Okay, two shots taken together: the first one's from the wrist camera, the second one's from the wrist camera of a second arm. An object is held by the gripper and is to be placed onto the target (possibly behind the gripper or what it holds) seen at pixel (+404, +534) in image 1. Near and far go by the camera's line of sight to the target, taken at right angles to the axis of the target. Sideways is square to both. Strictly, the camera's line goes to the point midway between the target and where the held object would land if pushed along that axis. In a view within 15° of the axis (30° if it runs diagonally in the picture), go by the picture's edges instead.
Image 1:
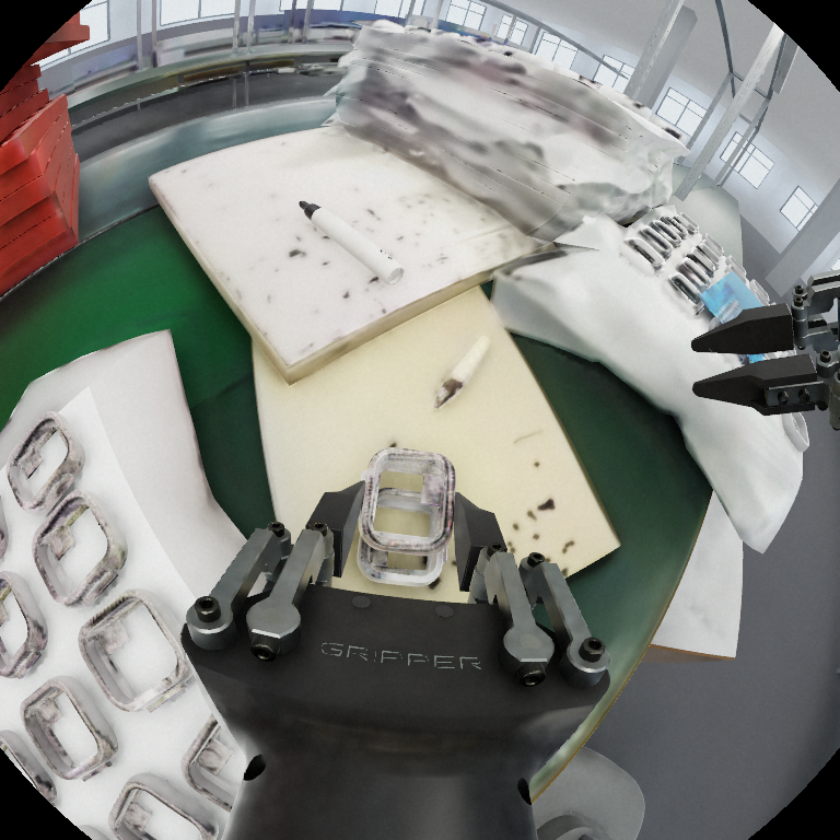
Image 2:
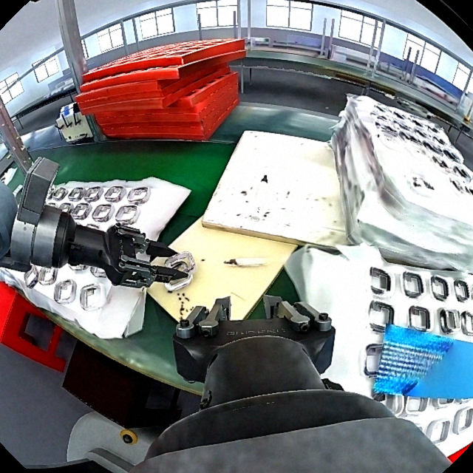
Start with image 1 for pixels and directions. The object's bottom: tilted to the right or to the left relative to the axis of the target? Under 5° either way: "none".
right
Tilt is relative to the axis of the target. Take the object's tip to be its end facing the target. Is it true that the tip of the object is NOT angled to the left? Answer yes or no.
yes
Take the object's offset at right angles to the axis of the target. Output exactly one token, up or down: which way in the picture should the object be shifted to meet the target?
down
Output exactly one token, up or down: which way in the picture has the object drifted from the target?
up
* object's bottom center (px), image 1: (408, 503)
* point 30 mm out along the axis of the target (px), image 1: (416, 519)
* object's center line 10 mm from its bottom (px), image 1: (409, 497)
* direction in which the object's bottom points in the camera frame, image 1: [-0.09, 0.49, 0.87]
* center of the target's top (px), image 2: (175, 273)
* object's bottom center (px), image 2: (181, 267)
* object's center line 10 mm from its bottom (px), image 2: (179, 264)
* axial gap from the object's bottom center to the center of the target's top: 10 mm
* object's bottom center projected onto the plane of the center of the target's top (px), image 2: (182, 270)
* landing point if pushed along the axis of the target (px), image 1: (404, 509)
